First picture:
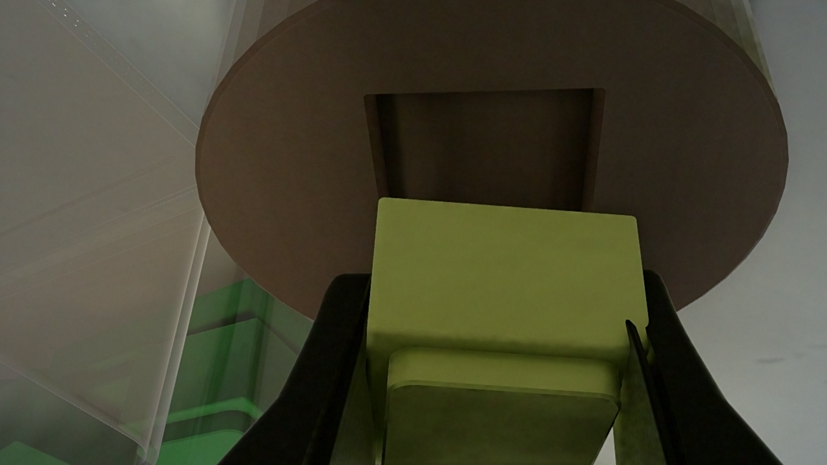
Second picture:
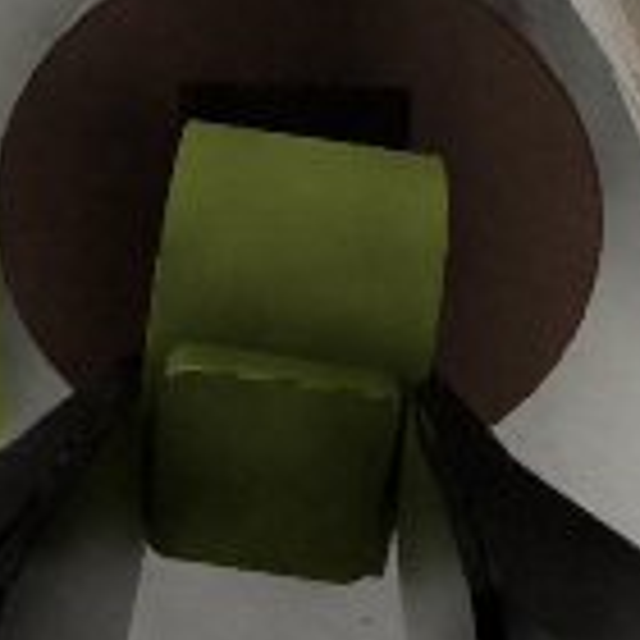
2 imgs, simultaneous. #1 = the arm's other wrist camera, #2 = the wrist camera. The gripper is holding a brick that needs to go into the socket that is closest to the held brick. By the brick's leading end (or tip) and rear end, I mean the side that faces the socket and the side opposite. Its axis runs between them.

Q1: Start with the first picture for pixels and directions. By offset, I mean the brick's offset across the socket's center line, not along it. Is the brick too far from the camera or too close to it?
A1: Too far from the camera, by 1 mm.
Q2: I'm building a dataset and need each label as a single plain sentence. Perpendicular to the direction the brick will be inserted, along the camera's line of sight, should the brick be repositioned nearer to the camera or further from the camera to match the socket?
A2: It should be repositioned nearer to the camera.
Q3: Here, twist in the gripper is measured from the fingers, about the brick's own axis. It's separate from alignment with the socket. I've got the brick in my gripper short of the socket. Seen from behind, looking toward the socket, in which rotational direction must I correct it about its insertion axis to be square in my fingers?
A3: Counter-clockwise
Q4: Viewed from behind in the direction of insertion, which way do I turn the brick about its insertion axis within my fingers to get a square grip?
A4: Anticlockwise
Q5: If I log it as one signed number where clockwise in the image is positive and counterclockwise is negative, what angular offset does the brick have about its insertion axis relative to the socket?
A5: 7°
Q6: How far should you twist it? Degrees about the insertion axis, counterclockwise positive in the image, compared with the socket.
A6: +7
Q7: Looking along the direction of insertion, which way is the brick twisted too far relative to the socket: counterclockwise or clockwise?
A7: clockwise
